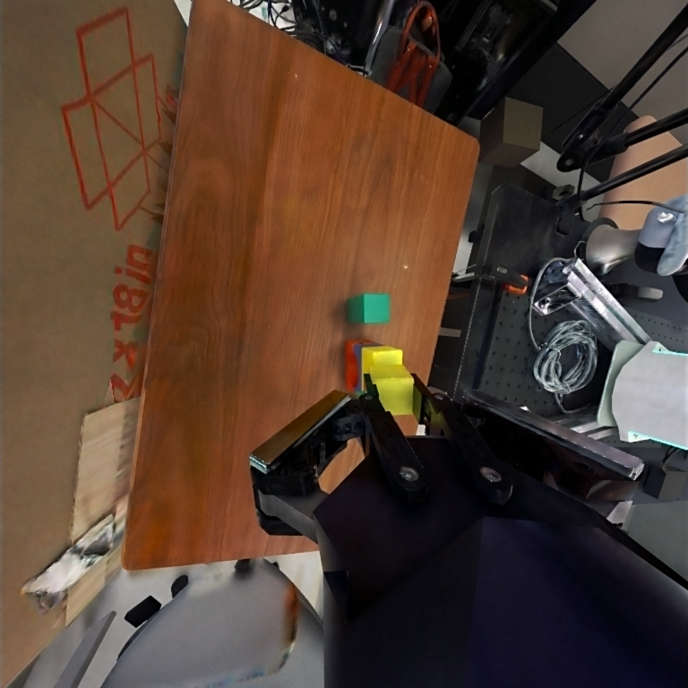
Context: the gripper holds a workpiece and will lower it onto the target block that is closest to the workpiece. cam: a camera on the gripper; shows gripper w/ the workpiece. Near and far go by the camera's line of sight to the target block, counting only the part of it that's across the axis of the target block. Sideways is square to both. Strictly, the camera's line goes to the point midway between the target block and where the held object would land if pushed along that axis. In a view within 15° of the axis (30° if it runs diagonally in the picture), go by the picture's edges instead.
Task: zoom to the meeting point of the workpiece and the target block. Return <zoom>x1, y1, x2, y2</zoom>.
<zoom>320, 290, 490, 460</zoom>
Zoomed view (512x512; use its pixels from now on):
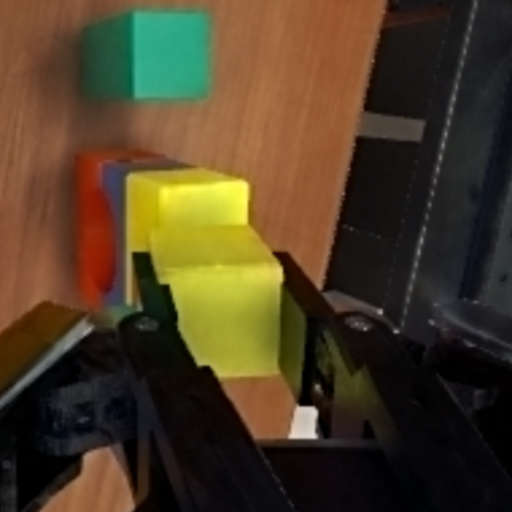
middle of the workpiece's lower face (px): (199, 273)
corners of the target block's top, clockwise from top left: (159, 185), (251, 180), (246, 375), (158, 388)
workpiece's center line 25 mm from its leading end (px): (218, 315)
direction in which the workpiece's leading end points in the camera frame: [0.01, -0.22, 0.97]
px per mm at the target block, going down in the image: 3.4
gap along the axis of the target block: 7.6 mm
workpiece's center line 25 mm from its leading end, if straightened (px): (245, 303)
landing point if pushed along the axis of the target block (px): (187, 265)
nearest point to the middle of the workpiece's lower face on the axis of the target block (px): (217, 292)
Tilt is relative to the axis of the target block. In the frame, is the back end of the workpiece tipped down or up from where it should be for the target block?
down
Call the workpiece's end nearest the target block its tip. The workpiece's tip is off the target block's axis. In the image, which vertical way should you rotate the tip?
Down
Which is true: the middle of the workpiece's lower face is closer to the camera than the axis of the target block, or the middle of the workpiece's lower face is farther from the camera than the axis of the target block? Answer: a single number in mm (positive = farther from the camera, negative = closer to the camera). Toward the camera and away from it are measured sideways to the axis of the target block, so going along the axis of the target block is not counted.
-8.1
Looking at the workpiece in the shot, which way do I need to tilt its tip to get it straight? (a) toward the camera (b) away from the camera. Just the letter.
a
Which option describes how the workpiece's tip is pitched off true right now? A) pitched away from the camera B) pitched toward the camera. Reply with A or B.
A
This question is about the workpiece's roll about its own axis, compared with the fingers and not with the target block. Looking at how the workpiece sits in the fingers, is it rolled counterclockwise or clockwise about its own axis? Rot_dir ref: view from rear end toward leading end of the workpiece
counterclockwise
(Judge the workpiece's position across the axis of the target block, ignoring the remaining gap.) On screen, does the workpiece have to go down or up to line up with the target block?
Down
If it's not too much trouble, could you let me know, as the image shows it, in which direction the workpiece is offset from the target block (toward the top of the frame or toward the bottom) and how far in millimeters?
Toward the top of the frame, 1.8 mm
